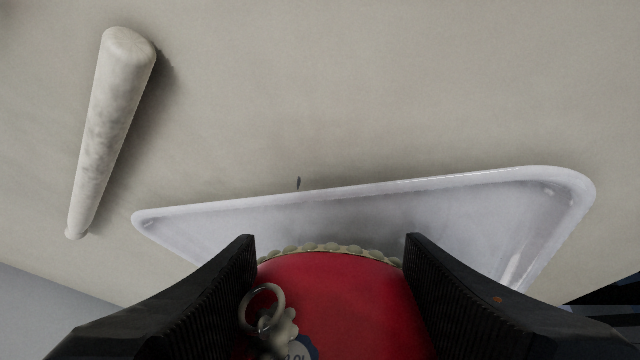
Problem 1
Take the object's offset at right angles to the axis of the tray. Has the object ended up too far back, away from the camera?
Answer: No
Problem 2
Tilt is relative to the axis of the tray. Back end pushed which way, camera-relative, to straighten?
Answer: Away from the camera.
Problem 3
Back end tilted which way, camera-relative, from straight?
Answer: Toward the camera.
